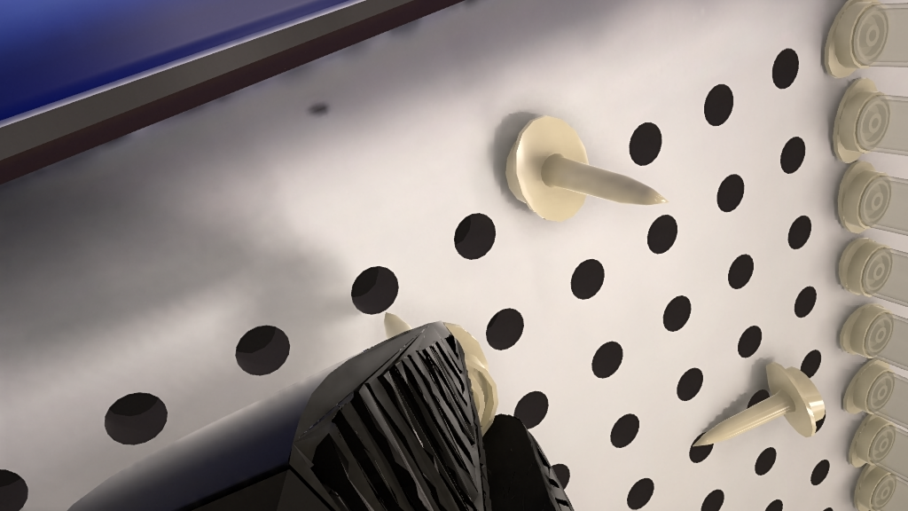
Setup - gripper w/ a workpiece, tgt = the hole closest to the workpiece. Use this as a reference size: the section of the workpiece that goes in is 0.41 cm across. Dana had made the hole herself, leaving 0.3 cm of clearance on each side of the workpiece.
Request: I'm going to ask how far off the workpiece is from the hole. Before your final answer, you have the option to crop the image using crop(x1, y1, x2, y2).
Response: crop(300, 250, 420, 370)
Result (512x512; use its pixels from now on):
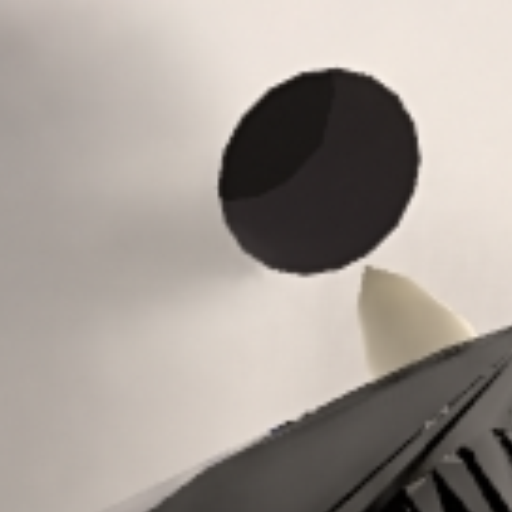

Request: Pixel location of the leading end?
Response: (364, 264)

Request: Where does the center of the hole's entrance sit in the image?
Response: (321, 172)

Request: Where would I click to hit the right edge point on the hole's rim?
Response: (421, 154)

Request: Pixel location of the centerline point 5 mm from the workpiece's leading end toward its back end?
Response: (390, 307)

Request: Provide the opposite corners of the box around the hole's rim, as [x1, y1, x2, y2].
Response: [218, 68, 420, 275]

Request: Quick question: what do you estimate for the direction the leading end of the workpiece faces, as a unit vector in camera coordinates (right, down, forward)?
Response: [-0.32, -0.31, 0.90]

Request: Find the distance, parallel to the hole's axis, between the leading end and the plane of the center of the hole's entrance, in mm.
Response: 3.8 mm

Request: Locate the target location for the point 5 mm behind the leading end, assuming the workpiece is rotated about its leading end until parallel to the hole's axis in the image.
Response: (407, 302)

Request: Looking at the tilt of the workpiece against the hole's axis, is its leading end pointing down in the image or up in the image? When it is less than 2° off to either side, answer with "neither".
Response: neither

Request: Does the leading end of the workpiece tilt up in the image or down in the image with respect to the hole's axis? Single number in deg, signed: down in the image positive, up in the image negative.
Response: -1

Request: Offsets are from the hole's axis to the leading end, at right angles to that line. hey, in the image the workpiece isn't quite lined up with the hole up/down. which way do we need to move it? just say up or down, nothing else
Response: up

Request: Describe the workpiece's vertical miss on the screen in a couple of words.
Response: Too far down

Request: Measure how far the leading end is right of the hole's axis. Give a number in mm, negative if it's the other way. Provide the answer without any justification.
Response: 0.5

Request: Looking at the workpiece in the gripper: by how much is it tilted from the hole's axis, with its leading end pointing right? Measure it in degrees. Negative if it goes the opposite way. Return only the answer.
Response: 9
